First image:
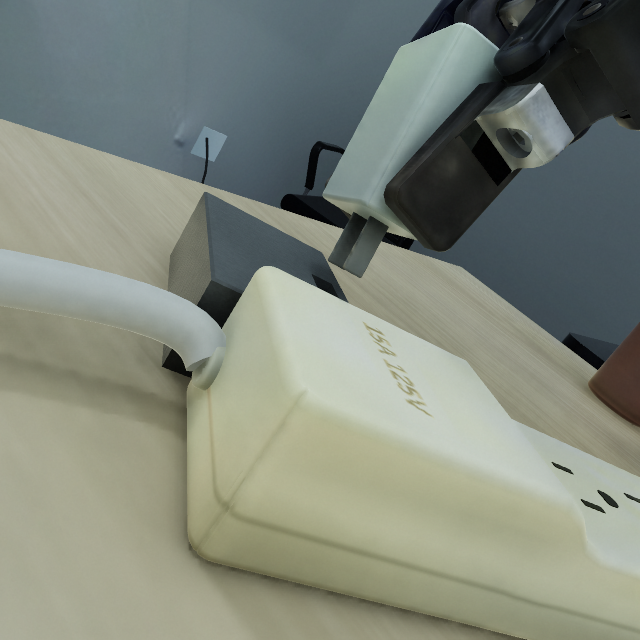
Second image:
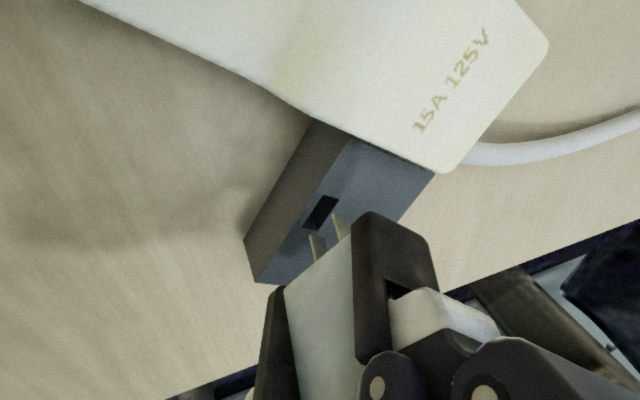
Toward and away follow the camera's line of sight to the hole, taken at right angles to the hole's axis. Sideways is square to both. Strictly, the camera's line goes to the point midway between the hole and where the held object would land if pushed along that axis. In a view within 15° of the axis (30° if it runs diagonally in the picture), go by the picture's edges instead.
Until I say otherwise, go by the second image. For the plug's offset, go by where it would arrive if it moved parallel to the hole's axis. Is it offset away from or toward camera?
Toward
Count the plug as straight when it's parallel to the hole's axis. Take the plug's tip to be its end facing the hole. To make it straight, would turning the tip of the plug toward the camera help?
No
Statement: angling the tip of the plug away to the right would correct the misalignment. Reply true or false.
false
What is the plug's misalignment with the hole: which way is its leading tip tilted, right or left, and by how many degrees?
Right, 12 degrees
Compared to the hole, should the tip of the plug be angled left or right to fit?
Left.
